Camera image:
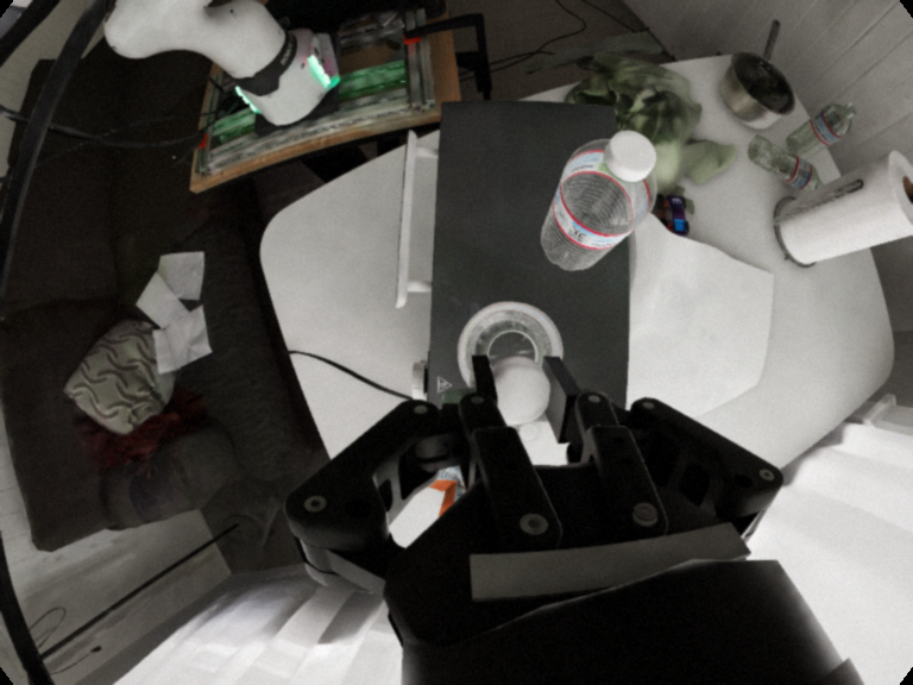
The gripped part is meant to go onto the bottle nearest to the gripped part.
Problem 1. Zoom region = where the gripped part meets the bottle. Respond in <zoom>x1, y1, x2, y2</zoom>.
<zoom>430, 270, 620, 460</zoom>
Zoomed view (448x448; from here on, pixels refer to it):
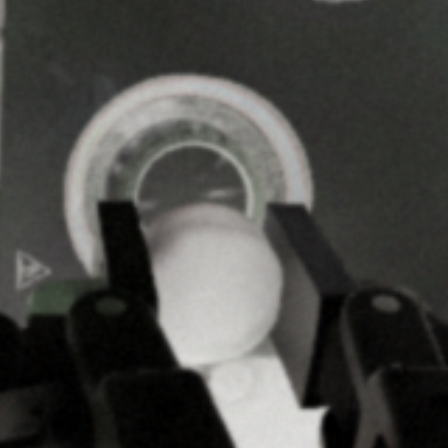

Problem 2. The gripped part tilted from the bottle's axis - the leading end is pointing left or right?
Left

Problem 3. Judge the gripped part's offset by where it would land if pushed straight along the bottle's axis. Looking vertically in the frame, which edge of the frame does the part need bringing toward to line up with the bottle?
The top edge

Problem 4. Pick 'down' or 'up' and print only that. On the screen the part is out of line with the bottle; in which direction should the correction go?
up

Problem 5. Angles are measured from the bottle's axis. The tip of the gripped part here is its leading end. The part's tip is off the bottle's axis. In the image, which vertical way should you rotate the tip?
Down

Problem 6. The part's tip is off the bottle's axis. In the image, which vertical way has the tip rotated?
Up

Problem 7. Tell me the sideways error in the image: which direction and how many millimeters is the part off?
Right, 0.9 mm

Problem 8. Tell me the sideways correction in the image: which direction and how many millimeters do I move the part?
Left, 0.9 mm
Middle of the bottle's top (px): (192, 201)
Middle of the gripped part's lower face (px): (200, 273)
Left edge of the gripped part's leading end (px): (126, 277)
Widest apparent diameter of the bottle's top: 133 px
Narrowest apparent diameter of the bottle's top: 129 px
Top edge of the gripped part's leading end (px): (205, 202)
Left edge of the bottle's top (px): (126, 201)
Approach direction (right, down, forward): [0.12, 0.01, 0.99]
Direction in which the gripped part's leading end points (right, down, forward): [-0.03, -0.28, 0.96]
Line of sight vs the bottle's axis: 2°
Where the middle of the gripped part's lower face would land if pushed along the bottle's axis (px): (196, 260)
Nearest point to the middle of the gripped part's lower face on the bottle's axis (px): (196, 204)
